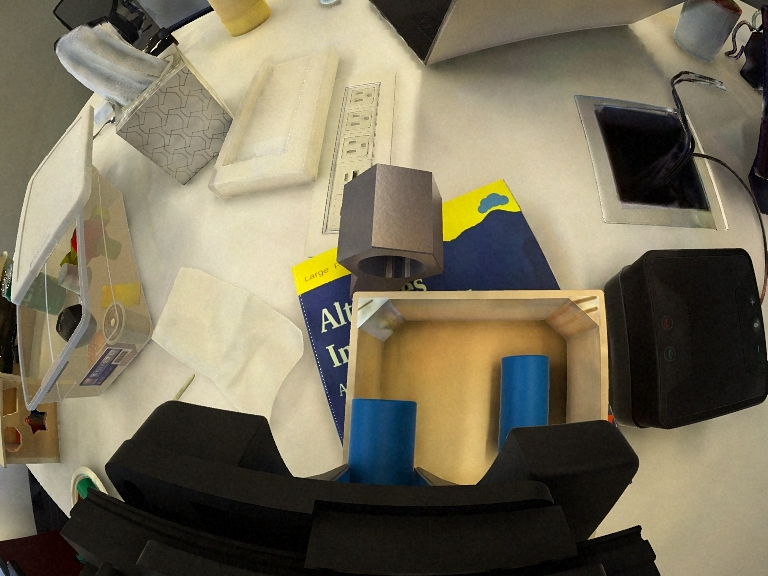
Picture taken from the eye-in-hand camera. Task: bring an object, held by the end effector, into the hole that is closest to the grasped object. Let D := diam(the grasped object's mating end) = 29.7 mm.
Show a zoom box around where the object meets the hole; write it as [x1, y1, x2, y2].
[180, 120, 510, 450]
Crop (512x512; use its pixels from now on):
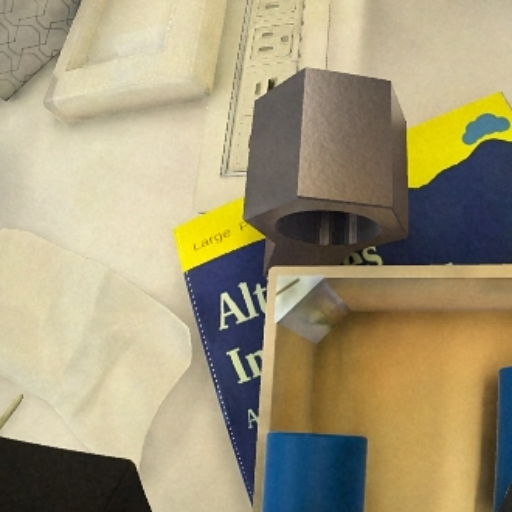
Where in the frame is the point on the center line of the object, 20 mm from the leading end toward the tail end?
[313, 501]
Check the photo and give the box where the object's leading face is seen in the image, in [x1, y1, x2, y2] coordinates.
[266, 430, 367, 436]
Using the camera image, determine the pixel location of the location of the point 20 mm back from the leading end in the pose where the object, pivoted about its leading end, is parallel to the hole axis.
[314, 501]
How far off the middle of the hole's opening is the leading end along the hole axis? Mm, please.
63.0 mm
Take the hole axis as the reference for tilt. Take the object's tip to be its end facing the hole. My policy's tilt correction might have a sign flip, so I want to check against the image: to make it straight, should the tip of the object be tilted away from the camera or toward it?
The tip should be tilted toward the camera.
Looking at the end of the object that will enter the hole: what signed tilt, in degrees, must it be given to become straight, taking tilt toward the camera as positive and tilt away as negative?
4.0°
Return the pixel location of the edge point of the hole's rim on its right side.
[381, 231]
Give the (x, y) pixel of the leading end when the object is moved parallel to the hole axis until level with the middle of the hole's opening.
[326, 226]
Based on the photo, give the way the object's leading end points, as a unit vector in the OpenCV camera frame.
[0.05, -0.94, 0.33]
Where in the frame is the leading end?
[317, 434]
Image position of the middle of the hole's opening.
[327, 229]
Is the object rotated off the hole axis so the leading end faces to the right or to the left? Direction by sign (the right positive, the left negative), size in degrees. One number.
0.5
